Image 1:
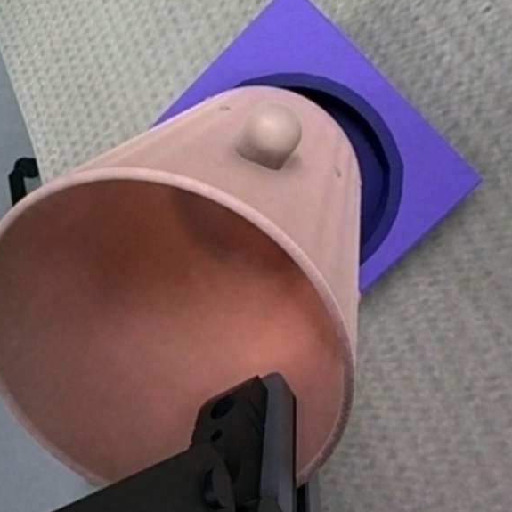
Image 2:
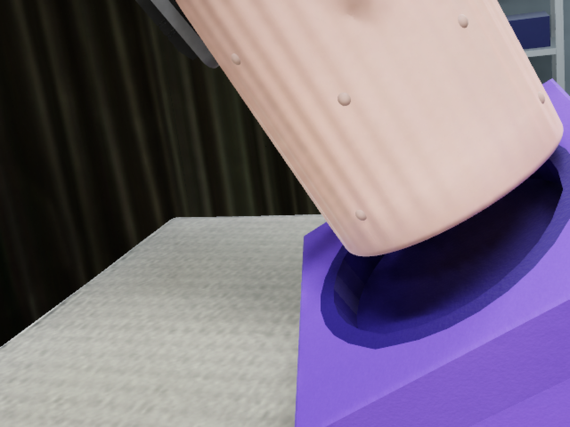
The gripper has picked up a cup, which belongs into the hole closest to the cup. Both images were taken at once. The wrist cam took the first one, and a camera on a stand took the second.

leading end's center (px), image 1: (263, 180)
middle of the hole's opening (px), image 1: (291, 184)
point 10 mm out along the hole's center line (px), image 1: (292, 190)
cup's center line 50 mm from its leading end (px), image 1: (224, 243)
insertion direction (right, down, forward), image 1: [-0.01, -0.15, 0.99]
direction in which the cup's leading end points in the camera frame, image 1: [0.18, -0.27, 0.95]
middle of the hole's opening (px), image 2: (437, 234)
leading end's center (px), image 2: (450, 189)
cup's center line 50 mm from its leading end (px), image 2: (366, 51)
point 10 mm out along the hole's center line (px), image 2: (420, 211)
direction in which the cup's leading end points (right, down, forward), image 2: [0.54, 0.82, 0.16]
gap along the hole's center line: 8 mm
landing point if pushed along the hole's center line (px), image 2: (464, 208)
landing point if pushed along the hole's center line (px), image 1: (264, 175)

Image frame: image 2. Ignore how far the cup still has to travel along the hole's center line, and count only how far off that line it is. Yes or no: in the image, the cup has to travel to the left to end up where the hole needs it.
Yes

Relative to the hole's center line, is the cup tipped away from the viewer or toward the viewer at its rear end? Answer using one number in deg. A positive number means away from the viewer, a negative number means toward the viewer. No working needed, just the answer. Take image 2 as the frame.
12

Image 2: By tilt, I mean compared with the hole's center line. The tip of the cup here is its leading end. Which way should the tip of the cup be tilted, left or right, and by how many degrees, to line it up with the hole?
Right, 5 degrees

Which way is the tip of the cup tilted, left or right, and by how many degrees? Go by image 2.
Left, 5 degrees

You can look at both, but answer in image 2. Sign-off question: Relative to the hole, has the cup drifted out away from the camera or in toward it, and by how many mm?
Out away from the camera, 4 mm
